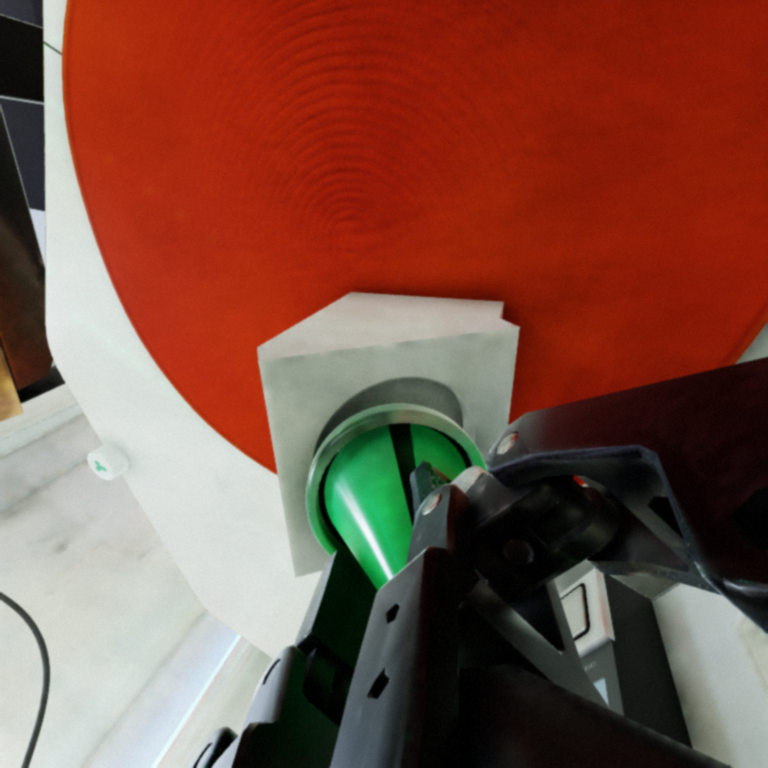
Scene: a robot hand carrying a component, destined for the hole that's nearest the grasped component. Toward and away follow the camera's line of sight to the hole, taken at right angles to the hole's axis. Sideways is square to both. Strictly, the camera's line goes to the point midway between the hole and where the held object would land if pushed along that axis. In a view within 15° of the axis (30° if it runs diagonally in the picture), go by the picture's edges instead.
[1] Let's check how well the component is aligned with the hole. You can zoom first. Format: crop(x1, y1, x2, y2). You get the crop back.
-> crop(220, 330, 580, 690)
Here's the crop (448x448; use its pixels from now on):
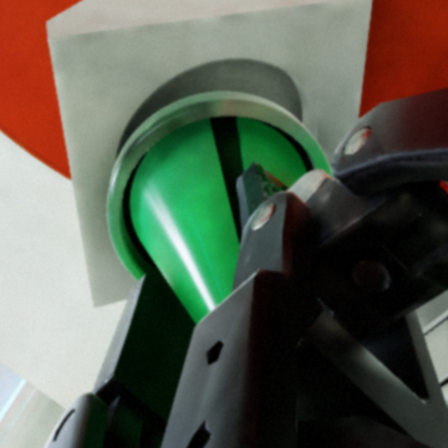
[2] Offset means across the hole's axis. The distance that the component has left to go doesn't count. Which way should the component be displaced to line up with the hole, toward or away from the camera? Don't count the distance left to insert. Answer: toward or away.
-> toward
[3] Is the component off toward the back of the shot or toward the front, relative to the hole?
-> Toward the back
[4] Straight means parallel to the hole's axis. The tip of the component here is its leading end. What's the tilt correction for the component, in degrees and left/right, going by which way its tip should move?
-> 6° left
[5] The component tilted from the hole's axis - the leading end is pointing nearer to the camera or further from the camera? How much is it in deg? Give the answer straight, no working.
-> 15° further
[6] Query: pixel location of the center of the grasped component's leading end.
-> (219, 196)
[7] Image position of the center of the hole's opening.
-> (222, 157)
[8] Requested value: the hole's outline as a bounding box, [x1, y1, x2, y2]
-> [114, 58, 317, 243]
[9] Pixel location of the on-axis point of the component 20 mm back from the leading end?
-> (229, 230)
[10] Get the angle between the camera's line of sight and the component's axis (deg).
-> 29
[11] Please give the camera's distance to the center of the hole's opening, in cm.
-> 16.7 cm
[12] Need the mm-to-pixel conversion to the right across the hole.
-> 3.0
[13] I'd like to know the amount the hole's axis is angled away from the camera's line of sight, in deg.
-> 39
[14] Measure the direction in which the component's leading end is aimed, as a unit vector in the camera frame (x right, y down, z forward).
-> [-0.10, -0.22, 0.97]
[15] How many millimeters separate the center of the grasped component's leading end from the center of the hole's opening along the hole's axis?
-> 9.6 mm
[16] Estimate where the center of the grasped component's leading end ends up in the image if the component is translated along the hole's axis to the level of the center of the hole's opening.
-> (210, 178)
